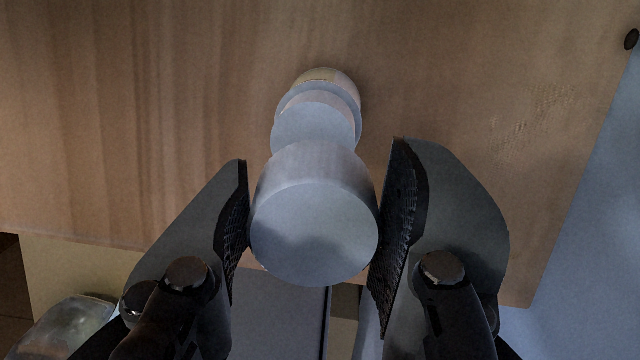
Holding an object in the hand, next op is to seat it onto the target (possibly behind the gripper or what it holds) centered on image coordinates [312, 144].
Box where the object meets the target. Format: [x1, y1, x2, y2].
[170, 60, 400, 290]
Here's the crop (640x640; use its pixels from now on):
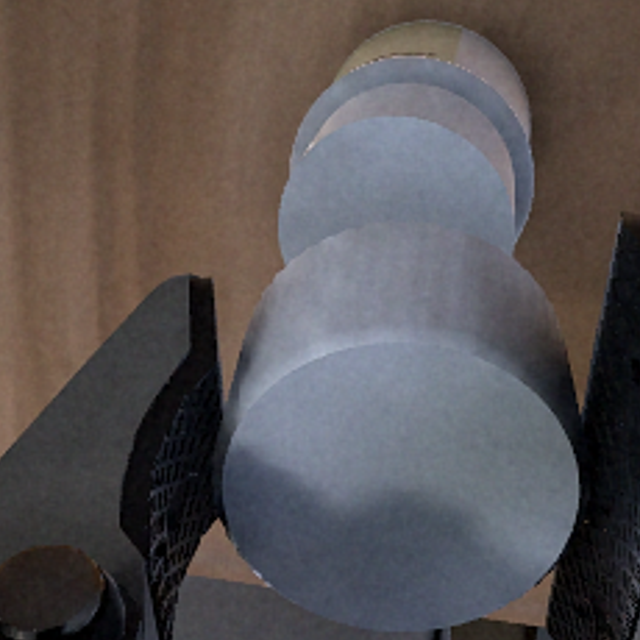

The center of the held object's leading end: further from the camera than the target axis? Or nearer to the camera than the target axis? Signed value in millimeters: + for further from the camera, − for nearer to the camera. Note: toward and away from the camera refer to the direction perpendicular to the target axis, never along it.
5.4

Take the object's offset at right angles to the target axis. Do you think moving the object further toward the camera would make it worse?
No

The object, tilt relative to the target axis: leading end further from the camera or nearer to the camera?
nearer

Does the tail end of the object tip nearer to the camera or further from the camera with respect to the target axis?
further

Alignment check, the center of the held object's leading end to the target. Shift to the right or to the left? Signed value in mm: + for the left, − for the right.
5.0

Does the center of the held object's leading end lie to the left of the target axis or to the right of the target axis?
right

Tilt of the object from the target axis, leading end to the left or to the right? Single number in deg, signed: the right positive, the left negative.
-5

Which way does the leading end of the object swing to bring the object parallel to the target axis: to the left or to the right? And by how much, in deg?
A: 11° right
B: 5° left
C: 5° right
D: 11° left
C
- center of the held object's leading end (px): (404, 369)
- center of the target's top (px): (395, 234)
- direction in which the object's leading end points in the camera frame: [0.01, -0.48, 0.88]
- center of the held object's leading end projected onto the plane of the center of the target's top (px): (422, 279)
